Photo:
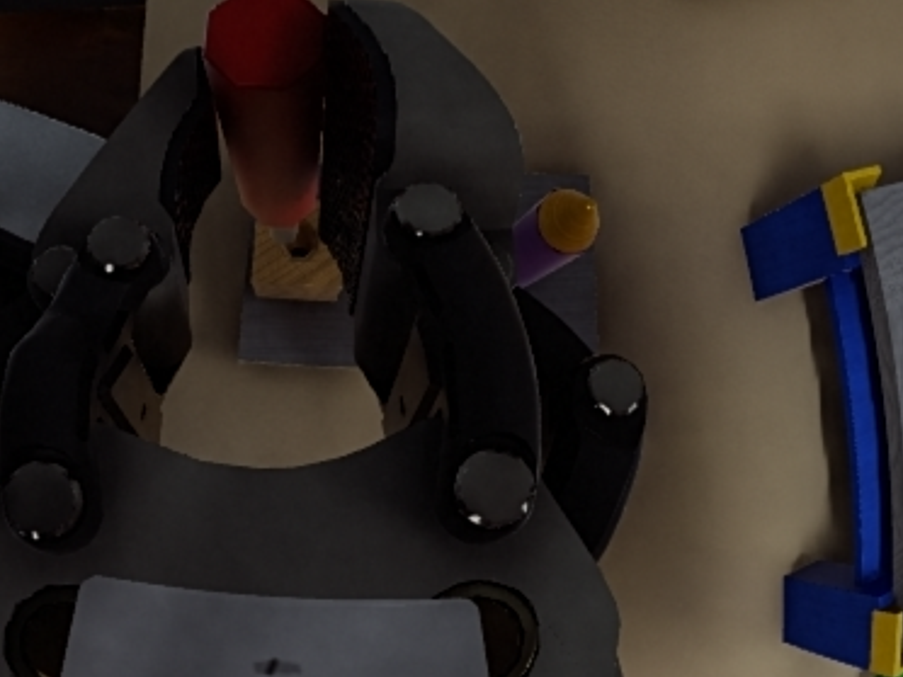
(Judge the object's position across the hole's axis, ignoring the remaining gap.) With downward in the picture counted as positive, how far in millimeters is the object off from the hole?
+2 mm
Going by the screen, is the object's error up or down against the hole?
The error is down on the screen.
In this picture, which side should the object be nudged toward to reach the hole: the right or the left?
It should be nudged toward the right.
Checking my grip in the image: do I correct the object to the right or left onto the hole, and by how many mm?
Right, 5 mm
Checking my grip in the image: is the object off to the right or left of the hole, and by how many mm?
Left, 5 mm
